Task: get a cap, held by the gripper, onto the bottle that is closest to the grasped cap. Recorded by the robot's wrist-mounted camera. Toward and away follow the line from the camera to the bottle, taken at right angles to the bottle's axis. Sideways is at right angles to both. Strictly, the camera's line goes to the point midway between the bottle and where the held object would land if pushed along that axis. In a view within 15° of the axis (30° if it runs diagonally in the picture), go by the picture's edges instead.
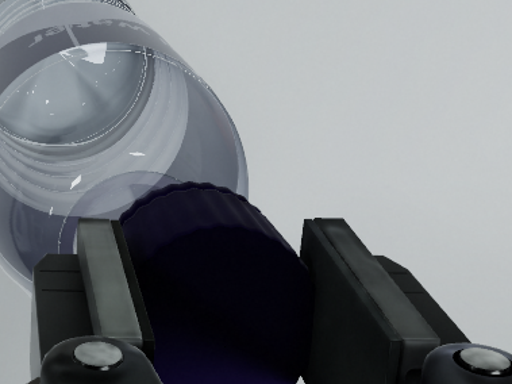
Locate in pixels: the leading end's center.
(189,268)

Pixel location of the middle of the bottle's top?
(138,249)

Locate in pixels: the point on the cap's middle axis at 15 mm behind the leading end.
(207,300)

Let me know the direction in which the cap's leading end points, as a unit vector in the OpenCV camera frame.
[-0.06, -0.15, 0.99]

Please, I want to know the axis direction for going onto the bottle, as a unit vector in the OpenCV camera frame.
[-0.08, -0.22, 0.97]

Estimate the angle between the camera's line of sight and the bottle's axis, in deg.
23.7

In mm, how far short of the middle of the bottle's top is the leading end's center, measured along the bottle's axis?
30.5 mm

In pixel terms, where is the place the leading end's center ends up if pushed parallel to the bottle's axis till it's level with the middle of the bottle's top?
(156,205)

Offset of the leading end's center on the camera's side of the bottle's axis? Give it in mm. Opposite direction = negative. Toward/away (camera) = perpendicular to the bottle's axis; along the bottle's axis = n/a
6.6

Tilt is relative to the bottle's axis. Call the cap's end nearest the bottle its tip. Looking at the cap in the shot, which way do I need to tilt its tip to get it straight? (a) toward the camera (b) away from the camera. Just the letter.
a

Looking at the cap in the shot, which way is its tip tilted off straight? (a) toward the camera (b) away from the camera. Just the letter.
b
